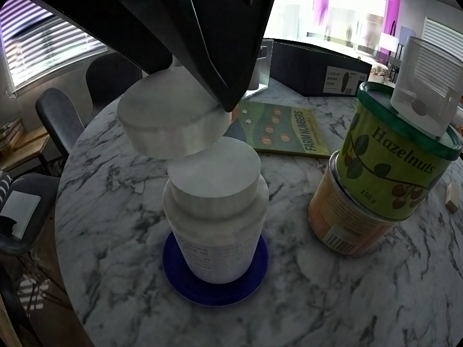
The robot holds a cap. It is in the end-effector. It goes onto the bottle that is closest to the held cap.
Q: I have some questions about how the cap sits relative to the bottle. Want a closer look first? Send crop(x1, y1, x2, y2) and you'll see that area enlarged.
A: crop(70, 70, 310, 310)
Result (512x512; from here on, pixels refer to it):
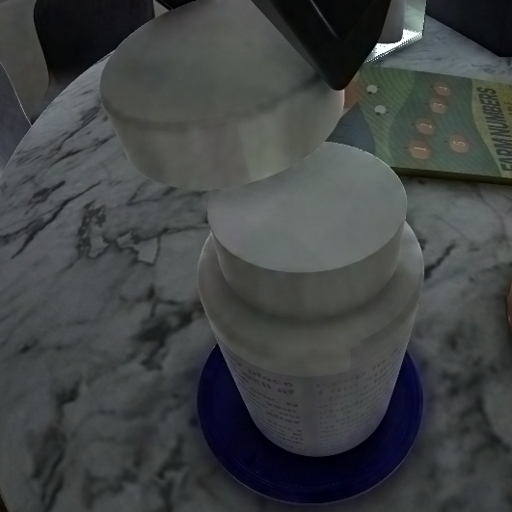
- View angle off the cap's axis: 53°
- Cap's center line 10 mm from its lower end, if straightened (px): [224, 58]
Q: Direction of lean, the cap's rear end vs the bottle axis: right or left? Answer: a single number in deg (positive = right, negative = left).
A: -3
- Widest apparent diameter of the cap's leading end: 225 px
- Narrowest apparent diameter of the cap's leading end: 140 px
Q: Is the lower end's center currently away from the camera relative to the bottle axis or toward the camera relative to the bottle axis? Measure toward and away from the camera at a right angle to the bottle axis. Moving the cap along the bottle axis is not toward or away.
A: Away
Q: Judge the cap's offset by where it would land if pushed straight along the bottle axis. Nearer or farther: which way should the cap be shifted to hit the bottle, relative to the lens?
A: Nearer
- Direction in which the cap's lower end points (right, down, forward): [-0.01, 0.57, 0.82]
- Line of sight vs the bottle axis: 50°
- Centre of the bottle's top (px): [306, 194]
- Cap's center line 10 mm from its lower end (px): [221, 63]
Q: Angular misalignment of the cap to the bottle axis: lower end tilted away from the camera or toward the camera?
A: Away
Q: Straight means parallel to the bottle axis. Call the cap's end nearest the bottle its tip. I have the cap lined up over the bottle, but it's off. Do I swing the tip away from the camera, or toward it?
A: Toward the camera.
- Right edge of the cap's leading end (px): [343, 87]
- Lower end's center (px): [230, 103]
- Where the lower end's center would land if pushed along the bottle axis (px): [239, 161]
